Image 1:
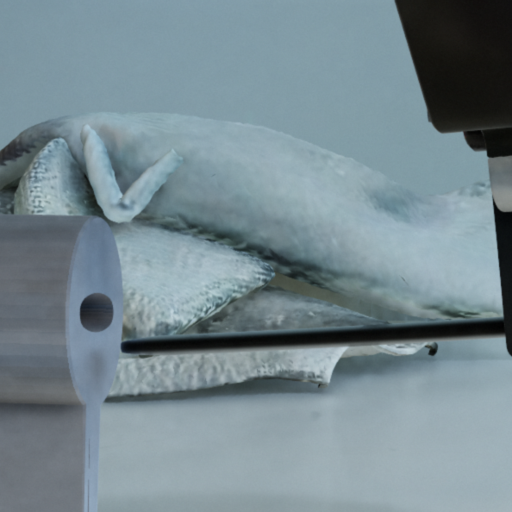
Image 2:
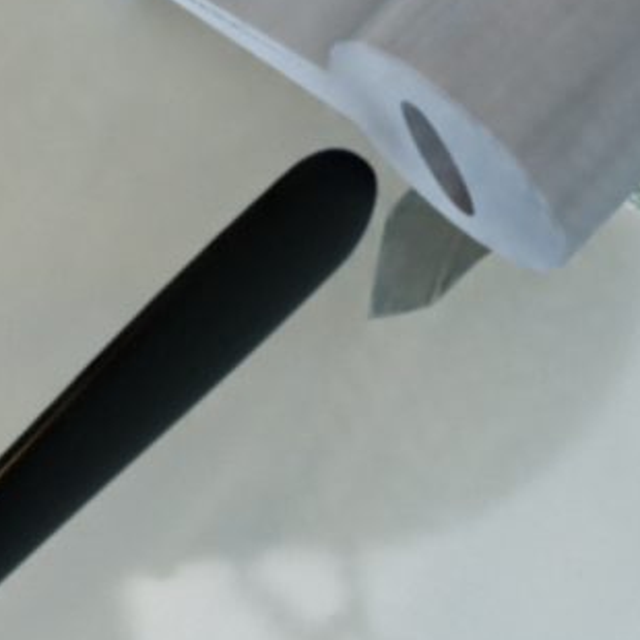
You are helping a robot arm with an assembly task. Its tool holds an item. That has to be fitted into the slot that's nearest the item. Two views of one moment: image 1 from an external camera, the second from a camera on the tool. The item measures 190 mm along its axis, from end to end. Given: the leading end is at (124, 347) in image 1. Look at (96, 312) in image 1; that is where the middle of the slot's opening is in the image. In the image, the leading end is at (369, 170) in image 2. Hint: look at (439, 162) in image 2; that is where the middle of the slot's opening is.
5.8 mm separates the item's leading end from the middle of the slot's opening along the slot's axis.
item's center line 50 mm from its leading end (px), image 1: (367, 332)
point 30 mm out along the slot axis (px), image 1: (246, 316)
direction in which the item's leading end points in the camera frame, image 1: [-0.94, 0.06, 0.35]
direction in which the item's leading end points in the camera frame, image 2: [0.71, -0.67, 0.24]
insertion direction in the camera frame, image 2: [0.71, -0.70, 0.09]
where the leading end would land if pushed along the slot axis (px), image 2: (402, 138)
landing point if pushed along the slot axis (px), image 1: (95, 346)

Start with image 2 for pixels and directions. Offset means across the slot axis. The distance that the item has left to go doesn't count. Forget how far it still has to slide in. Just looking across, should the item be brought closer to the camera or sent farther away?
closer

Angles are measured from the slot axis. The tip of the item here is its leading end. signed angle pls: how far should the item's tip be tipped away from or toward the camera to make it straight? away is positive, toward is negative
-9.1°

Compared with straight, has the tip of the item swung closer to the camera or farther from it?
farther
